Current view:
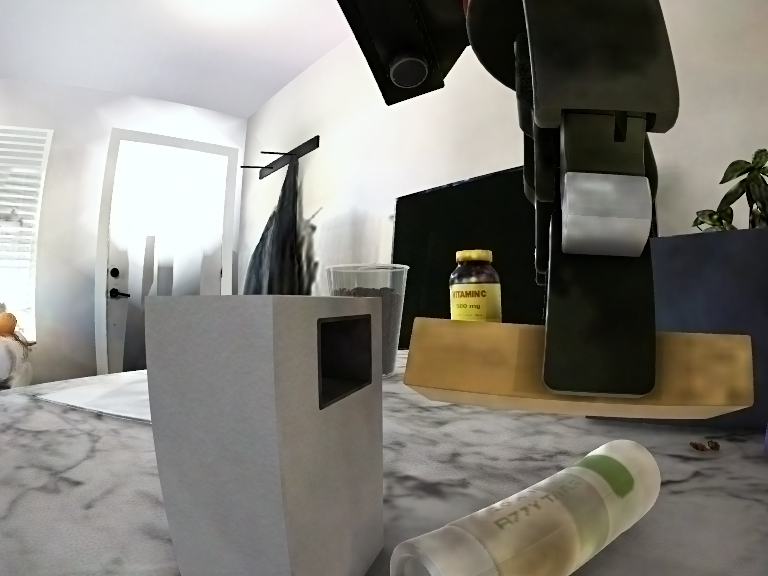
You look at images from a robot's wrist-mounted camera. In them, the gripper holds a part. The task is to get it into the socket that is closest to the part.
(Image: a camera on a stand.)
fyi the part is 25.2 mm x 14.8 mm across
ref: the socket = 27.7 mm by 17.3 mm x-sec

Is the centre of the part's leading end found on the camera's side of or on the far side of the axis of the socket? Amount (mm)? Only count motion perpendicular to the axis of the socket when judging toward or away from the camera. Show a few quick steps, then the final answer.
Leading end at (422, 362), socket at (348, 356)
Gap along the axis ≈ 16.8 mm
Pushed straight in, it lands at (356, 359)
Its miss has a component of 8.0 px away from the camera
Scale that way ≈ 1.63 px/mm
Offset = 8.0 / 1.63 = 4.9 mm
Answer: Far side, 4.9 mm
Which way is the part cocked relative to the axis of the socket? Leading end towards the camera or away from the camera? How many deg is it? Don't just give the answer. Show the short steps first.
If it were straight, the part would be seen about 77° from end-on
It's seen about 75° from end-on
Its back end leans 77 - 75 = 2° towards the camera, so its leading end points away from the camera
Answer: Away, 2°
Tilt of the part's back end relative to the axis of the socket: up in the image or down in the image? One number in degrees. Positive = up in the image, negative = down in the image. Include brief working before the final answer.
Leading end at (422, 362)
50 mm back along its center line: (636, 379)
If it were straight, that would be at (634, 362)
The difference has a component of 16.2 px down in the image
At about 4.47 px/mm, that's 16.2 / 4.47 = 3.6 mm
Its back end leans asin(3.6 / 50) = 4° that way, so its leading end points up in the image
Answer: -4
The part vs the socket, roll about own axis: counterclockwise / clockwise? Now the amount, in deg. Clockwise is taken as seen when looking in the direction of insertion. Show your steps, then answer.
Across its leading end, its midline runs from (417, 393) to (427, 333)
Matched to the socket, that would run from (420, 392) to (424, 331)
So it's rolled about 21° clockwise
Answer: Clockwise, 21°
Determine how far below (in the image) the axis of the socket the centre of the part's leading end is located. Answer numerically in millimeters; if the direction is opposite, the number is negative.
0.8
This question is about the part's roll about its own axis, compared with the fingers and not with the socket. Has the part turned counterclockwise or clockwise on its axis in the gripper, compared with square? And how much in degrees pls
Clockwise, 1°
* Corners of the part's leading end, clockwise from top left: (413, 315), (437, 346), (428, 400), (401, 384)
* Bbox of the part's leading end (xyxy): [401, 315, 437, 400]
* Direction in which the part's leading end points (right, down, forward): [-0.93, -0.05, 0.37]
